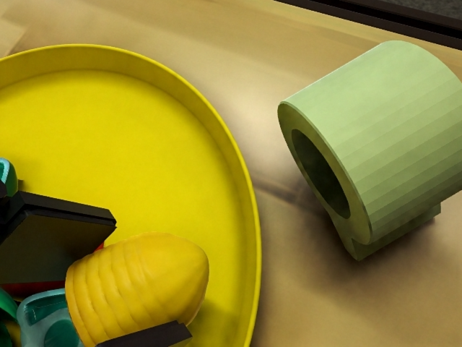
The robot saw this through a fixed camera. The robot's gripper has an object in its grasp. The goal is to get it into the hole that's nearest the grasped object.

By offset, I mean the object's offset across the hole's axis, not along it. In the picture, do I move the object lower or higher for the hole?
Move it higher in the picture.

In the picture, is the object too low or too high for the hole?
It's too low in the picture.

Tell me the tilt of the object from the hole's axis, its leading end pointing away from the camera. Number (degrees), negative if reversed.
3

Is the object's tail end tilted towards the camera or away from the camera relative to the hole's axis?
Towards

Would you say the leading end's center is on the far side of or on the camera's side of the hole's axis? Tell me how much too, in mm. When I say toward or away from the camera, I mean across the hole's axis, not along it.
Camera's side, 7.2 mm

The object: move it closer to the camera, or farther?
Farther

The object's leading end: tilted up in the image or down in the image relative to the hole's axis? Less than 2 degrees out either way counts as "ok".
ok

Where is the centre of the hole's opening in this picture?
(318, 173)

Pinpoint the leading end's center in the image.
(205, 254)

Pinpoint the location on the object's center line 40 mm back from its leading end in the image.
(105, 311)

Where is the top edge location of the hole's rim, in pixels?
(291, 130)

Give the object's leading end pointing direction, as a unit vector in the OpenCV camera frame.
[0.87, -0.49, 0.06]

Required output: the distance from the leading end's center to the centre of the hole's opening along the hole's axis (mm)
51.4 mm

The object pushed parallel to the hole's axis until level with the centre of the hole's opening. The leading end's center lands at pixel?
(329, 181)

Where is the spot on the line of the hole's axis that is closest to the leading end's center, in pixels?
(202, 242)
